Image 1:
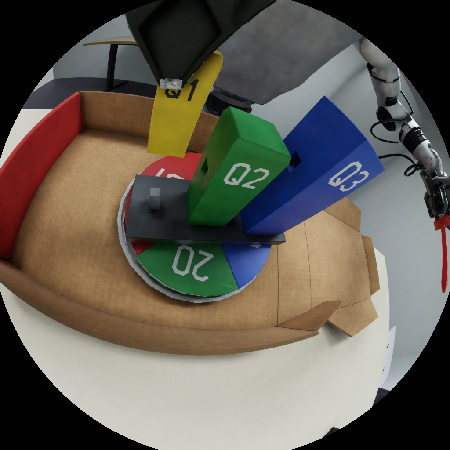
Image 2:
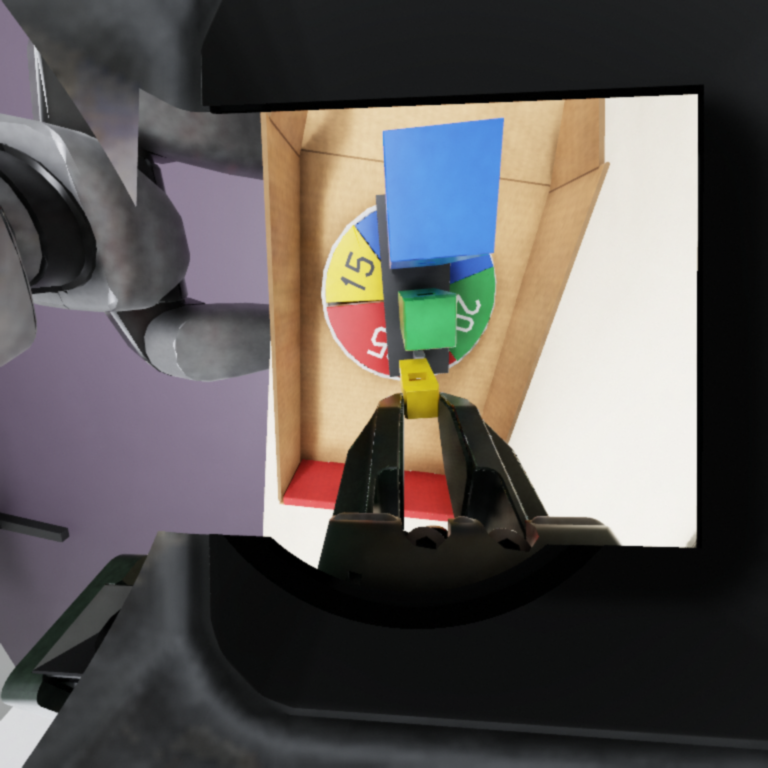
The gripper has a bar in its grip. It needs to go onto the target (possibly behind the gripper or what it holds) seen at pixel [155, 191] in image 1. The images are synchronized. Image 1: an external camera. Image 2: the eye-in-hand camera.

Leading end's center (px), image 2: [413, 371]
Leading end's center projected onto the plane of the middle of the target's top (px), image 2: [409, 358]
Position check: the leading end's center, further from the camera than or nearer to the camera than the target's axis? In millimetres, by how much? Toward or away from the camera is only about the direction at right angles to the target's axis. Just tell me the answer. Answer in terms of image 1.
Further, 6.4 mm
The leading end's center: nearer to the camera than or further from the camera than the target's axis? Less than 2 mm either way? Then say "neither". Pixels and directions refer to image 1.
Further
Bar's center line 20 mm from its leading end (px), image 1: [179, 99]
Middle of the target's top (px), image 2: [420, 360]
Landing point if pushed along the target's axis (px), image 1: [160, 181]
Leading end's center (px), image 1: [167, 144]
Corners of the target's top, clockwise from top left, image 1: [150, 186], [161, 187], [160, 197], [148, 196]
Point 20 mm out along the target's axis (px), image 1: [158, 163]
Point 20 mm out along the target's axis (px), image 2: [424, 371]
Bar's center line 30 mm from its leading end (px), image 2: [419, 395]
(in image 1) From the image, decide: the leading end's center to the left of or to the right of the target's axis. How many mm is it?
Right, 2.4 mm
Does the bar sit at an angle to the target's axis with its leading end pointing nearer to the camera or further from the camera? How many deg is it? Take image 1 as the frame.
0°
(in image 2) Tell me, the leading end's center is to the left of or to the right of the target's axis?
Left
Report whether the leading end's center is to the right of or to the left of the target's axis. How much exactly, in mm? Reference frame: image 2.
Left, 5.7 mm
